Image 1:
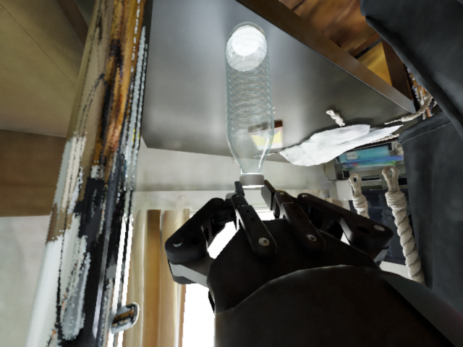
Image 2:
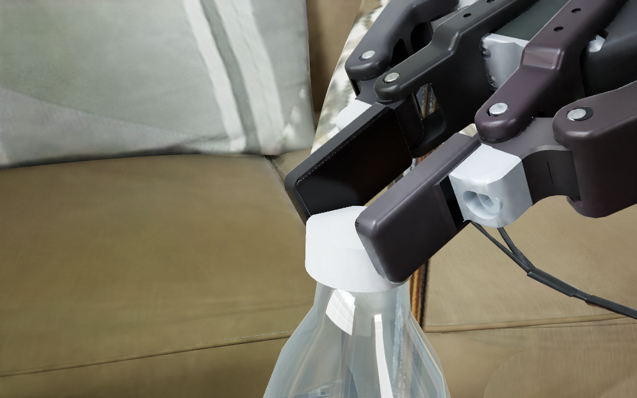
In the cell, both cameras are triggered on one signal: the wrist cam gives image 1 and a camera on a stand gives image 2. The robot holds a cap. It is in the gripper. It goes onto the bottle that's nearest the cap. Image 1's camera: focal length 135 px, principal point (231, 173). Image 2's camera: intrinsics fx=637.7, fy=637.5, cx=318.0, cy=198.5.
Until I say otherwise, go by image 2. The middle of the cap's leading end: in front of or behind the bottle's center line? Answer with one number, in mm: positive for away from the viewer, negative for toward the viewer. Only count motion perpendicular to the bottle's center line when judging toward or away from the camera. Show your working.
Image 2: leading end at (358, 266), bottle at (363, 273)
Image 1: leading end at (251, 176), bottle at (251, 174)
Let g be the gap along the axis, d the offset away from image 2's camera, and s the offset to the right in image 2
s ≈ -1.4 mm
In image 2 it looks 2.0 mm out along the axis: 0.89 g + 0.46 d = 2.0
In image 1 it looks -0.3 mm across the axis (right is positive): -0.65 d + 0.76 s = -0.3
Solving: g = 2.9 mm, d = -1.2 mm
So: -1.2
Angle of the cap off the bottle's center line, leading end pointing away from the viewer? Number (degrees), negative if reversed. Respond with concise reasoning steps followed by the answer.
Leading end at (358, 266)
10 mm back along its center line: (360, 232)
If it were straight, that would be at (360, 232)
The difference has a component of 0.1 px away from the viewer
At about 1.5 px/mm, that's 0.1 / 1.5 = 0.1 mm
Its tail end leans asin(0.1 / 10) = 1° that way, so its leading end points toward the viewer
So: -1
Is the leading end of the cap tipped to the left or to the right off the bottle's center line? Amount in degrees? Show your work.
Leading end at (358, 266)
10 mm back along its center line: (360, 232)
If it were straight, that would be at (360, 232)
The difference has a component of 0.5 px to the right
At about 3.71 px/mm, that's 0.5 / 3.71 = 0.1 mm
Its tail end leans asin(0.1 / 10) = 1° that way, so its leading end points to the left
So: 1 deg left
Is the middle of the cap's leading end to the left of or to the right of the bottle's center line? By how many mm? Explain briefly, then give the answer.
Leading end at (358, 266), bottle at (363, 273)
Gap along the axis ≈ 2.8 mm
Pushed straight on, it lands at (358, 275)
Its miss has a component of 4.9 px to the left
Scale that way ≈ 3.61 px/mm
Offset = 4.9 / 3.61 = 1.4 mm
So: 1.4 mm left
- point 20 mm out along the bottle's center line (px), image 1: (252, 190)
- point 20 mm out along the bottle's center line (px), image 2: (366, 207)
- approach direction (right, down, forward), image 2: [-0.02, 0.93, 0.36]
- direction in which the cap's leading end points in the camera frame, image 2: [-0.03, 0.93, 0.35]
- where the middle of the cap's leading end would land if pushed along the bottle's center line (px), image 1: (251, 174)
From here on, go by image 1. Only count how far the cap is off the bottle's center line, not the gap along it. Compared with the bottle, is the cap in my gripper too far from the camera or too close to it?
It's too far from the camera.
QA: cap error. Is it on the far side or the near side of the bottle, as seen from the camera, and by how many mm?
Far side, 1.7 mm
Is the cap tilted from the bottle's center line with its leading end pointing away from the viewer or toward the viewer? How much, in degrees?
1 deg away
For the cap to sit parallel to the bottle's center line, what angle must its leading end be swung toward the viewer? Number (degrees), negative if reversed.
1
